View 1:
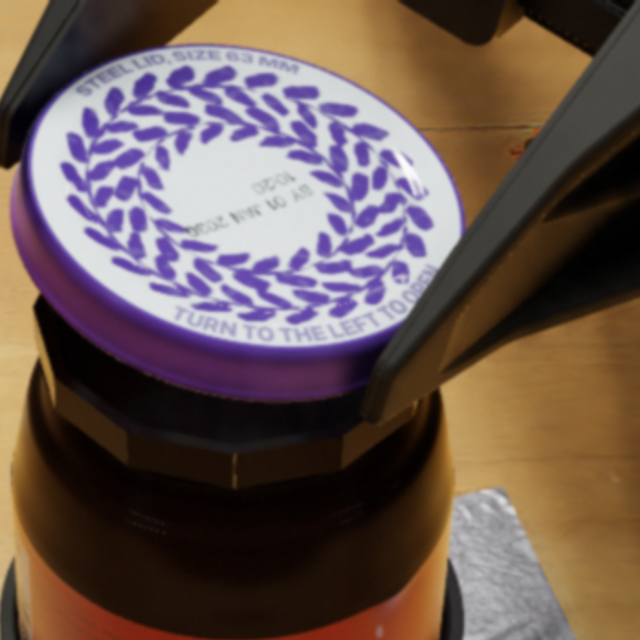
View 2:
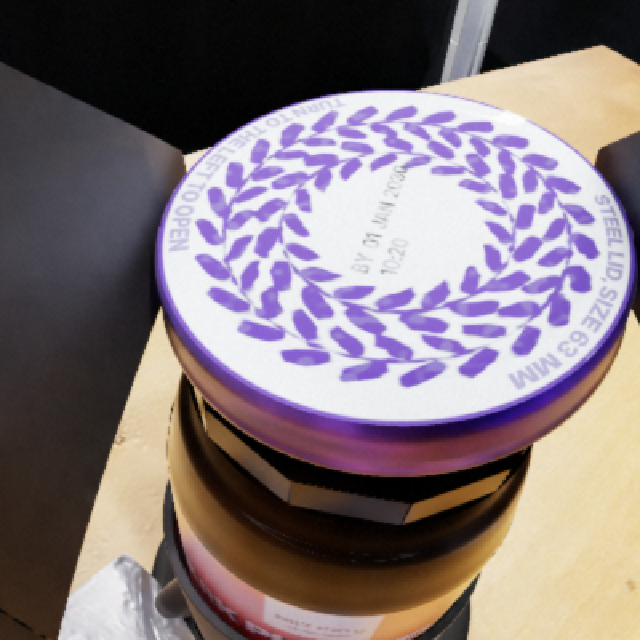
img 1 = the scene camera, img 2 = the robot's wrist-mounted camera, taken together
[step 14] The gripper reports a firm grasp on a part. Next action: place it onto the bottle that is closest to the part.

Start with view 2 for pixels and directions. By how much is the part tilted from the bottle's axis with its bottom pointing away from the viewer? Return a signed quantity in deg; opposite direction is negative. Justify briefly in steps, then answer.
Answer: Bottom at (395, 261)
10 mm back along its center line: (397, 208)
If it were straight, that would be at (410, 206)
The difference has a component of 4.2 px toward the viewer
At about 4.46 px/mm, that's 4.2 / 4.46 = 0.9 mm
Its back end leans asin(0.9 / 10) = 5° that way, so its bottom points away from the viewer
Final answer: 5
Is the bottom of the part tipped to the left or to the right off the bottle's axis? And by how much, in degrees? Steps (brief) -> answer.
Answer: Bottom at (395, 261)
10 mm back along its center line: (397, 208)
If it were straight, that would be at (410, 206)
The difference has a component of 11.4 px to the left
At about 7.57 px/mm, that's 11.4 / 7.57 = 1.5 mm
Its back end leans asin(1.5 / 10) = 9° that way, so its bottom points to the right
Final answer: Right, 9 degrees
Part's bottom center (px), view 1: (237, 233)
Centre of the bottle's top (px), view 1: (235, 309)
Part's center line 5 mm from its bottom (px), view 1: (243, 208)
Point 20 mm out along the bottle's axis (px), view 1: (238, 207)
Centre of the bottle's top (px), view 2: (377, 329)
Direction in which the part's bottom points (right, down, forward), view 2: [-0.03, 0.77, 0.64]
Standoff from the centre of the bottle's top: 14.9 mm
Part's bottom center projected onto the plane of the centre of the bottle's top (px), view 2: (378, 329)
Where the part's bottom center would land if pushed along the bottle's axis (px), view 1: (235, 309)
